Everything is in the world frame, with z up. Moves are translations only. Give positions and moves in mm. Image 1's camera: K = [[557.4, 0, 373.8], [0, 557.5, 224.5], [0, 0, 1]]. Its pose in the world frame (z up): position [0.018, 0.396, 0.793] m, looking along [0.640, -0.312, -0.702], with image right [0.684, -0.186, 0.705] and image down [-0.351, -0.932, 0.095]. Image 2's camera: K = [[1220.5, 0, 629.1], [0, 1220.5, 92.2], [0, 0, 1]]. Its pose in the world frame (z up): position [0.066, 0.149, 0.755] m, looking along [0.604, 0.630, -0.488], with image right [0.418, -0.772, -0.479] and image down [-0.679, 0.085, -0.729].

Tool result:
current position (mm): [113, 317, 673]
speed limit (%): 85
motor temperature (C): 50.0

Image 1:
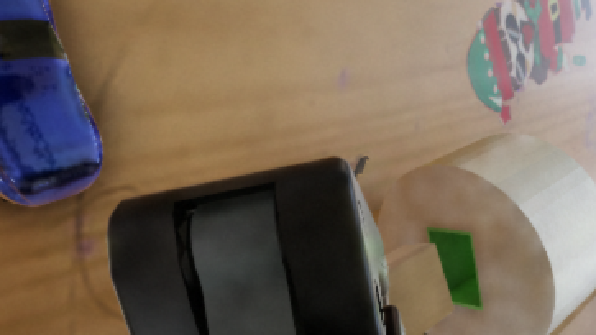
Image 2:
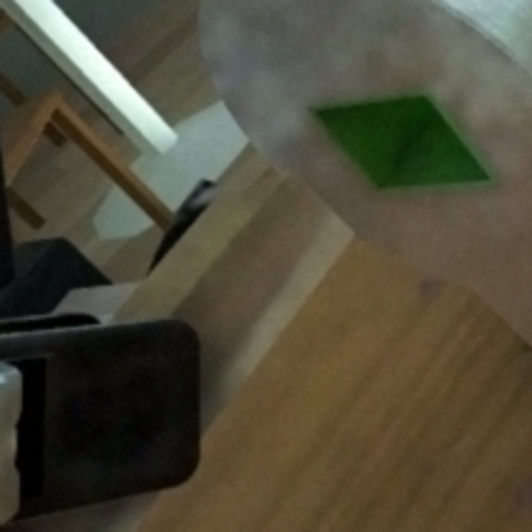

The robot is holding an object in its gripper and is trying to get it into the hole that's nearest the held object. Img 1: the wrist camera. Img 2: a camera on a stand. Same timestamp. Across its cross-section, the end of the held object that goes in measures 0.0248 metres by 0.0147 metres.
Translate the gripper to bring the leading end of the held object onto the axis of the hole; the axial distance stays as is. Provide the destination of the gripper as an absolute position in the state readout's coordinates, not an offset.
[113, 310, 668]
